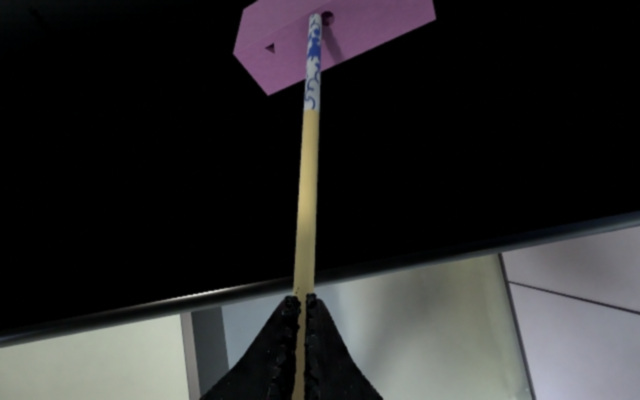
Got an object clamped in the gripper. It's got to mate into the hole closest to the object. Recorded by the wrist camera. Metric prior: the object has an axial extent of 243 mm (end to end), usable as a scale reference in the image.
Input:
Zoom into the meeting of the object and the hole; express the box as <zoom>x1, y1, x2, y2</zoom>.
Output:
<zoom>270, 0, 370, 100</zoom>
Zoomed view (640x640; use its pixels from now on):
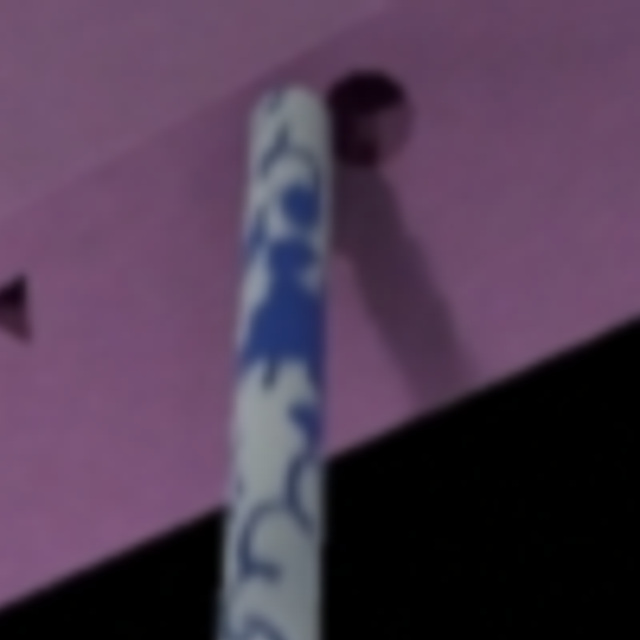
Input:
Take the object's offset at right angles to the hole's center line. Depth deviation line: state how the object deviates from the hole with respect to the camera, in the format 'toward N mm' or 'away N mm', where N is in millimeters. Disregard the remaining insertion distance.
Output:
toward 3.5 mm
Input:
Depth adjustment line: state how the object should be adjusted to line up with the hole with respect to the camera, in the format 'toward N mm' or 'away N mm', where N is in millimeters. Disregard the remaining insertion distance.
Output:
away 3.5 mm
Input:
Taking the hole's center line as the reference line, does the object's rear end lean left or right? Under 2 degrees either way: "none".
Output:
none
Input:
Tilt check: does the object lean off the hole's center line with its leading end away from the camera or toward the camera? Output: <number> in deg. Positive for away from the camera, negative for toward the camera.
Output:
-1
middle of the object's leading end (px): (292, 123)
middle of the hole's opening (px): (365, 120)
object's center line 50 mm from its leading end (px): (275, 498)
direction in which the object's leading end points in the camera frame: [0.02, -0.86, 0.50]
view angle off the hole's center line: 29 degrees
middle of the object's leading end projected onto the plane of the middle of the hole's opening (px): (293, 81)
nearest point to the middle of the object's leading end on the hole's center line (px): (366, 161)
